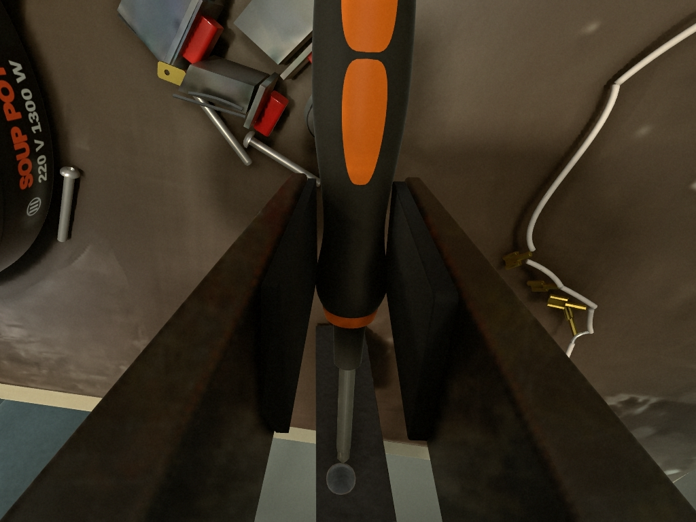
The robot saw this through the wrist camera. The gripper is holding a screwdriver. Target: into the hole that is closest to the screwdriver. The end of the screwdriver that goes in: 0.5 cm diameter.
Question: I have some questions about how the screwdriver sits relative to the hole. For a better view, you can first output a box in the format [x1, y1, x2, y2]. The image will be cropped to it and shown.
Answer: [280, 380, 410, 510]
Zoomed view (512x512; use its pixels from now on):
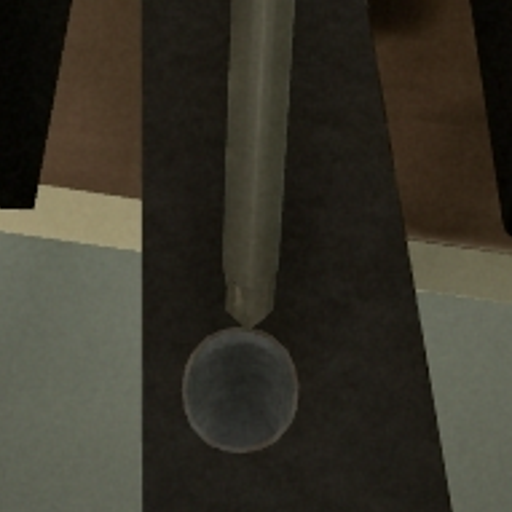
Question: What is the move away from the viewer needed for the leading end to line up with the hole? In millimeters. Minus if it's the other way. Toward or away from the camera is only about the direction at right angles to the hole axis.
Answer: 0
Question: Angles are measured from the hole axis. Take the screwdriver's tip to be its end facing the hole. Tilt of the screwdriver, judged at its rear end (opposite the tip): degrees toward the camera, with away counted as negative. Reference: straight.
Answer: -9°
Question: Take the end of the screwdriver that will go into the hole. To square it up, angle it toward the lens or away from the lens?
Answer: Away from the lens
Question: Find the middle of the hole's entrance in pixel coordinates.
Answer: (240, 387)
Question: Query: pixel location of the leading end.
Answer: (247, 324)
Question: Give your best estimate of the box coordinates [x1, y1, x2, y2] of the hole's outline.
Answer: [186, 331, 294, 447]
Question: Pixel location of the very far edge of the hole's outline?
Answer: (243, 331)
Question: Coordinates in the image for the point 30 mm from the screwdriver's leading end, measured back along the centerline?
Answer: (259, 83)
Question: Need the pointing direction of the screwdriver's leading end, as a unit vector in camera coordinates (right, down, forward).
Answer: [-0.04, 0.91, 0.42]
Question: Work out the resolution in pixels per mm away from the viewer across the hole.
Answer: 11.2
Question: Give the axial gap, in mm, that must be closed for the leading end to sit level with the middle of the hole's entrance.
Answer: 12 mm
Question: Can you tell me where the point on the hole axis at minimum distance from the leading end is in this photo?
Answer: (243, 322)
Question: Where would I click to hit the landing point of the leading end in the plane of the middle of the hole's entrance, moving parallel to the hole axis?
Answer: (244, 389)
